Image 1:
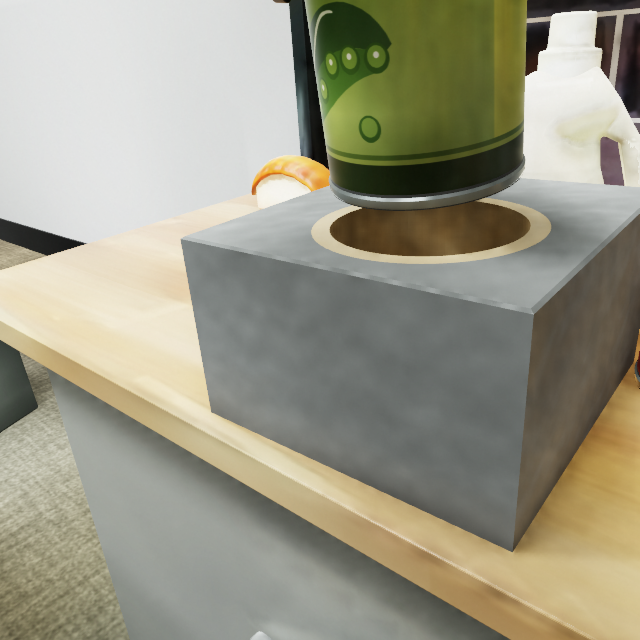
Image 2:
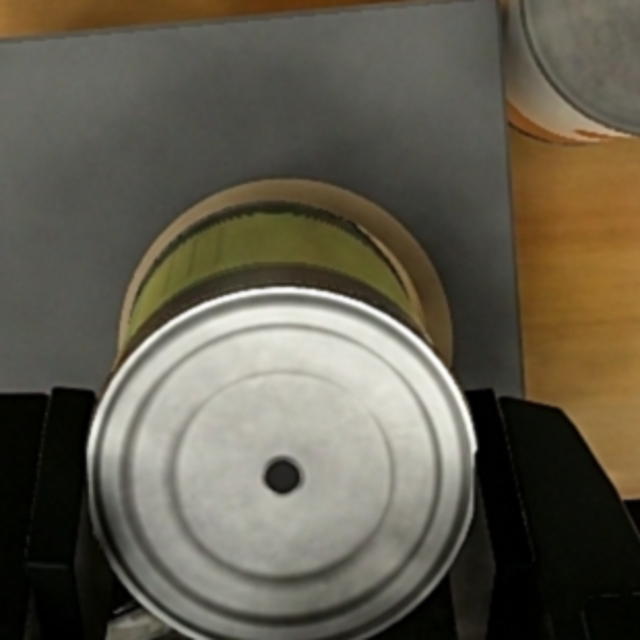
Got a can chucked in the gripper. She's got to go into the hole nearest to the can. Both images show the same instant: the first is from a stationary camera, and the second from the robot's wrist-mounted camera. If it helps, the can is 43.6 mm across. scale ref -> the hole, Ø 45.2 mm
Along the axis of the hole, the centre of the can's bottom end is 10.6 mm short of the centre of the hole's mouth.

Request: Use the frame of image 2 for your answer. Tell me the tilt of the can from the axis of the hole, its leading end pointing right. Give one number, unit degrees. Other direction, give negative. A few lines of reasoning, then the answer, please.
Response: Leading end at (271, 341)
50 mm back along its center line: (280, 447)
If it were straight, that would be at (274, 394)
The difference has a component of 5.9 px right
At about 8.6 px/mm, that's 5.9 / 8.6 = 0.7 mm
Its tail end leans asin(0.7 / 50) = 1° that way, so its leading end points left
Answer: -1

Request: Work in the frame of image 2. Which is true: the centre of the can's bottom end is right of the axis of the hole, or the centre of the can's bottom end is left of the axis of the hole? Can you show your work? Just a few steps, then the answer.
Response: Leading end at (271, 341), hole at (286, 347)
Gap along the axis ≈ 10.6 mm
Pushed straight in, it lands at (271, 333)
Its miss has a component of 14.8 px left
Scale that way ≈ 6.23 px/mm
Offset = 14.8 / 6.23 = 2.4 mm
Answer: left

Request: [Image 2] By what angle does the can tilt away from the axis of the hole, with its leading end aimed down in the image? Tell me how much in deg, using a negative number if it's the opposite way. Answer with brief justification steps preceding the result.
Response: Leading end at (271, 341)
50 mm back along its center line: (280, 447)
If it were straight, that would be at (274, 394)
The difference has a component of 54.0 px down in the image
At about 8.47 px/mm, that's 54.0 / 8.47 = 6.4 mm
Its tail end leans asin(6.4 / 50) = 7° that way, so its leading end points up in the image
Answer: -7

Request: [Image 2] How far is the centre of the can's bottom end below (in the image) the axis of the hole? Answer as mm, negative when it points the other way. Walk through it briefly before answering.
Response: Leading end at (271, 341), hole at (286, 347)
Gap along the axis ≈ 10.6 mm
Pushed straight in, it lands at (271, 333)
Its miss has a component of 13.9 px up in the image
Scale that way ≈ 6.18 px/mm
Offset = 13.9 / 6.18 = 2.2 mm
Answer: -2.2
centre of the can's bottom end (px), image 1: (424, 174)
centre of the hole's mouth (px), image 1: (427, 223)
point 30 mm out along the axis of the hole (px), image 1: (427, 84)
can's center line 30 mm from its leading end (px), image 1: (415, 30)
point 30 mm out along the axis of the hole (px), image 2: (289, 374)
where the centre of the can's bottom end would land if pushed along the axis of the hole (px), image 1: (424, 219)
